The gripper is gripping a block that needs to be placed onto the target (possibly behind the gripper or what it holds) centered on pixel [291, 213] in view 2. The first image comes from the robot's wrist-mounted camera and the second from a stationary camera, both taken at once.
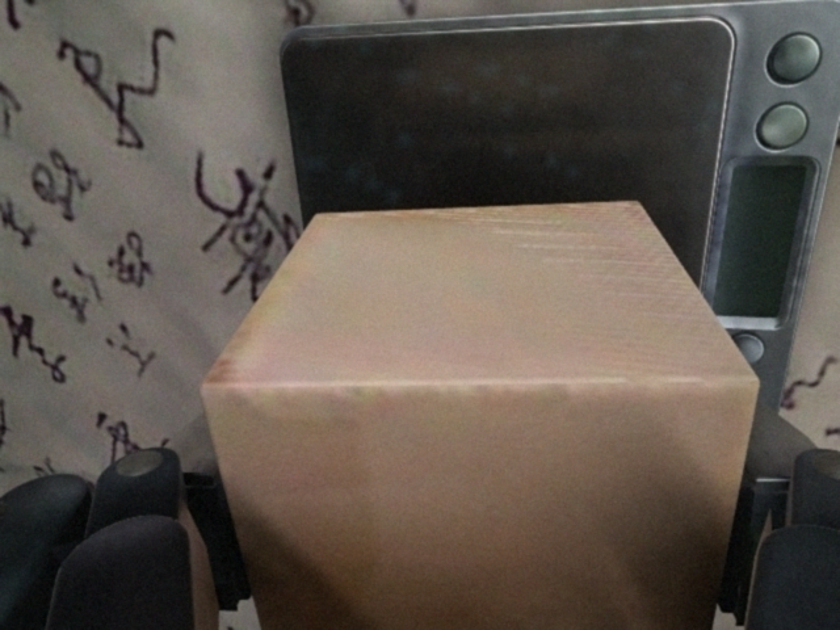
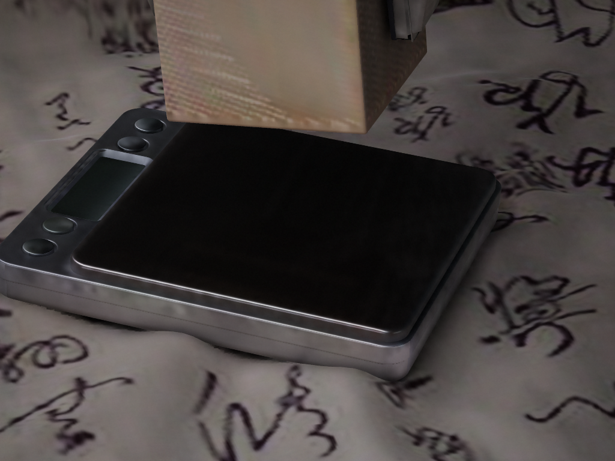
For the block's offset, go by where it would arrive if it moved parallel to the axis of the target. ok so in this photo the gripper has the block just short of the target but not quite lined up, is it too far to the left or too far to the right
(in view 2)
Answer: too far to the right
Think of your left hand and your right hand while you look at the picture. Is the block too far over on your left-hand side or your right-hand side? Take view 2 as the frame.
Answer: It's too far over on the right-hand side.
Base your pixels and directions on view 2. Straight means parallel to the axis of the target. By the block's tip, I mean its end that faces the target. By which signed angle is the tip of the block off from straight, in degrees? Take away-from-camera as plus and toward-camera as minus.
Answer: -3.5°
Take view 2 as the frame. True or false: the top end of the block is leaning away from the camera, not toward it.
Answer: True
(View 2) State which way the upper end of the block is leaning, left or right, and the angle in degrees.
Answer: Left, 7.4 degrees
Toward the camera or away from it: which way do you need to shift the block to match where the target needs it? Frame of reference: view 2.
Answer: Toward
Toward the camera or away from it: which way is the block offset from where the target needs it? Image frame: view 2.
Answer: Away
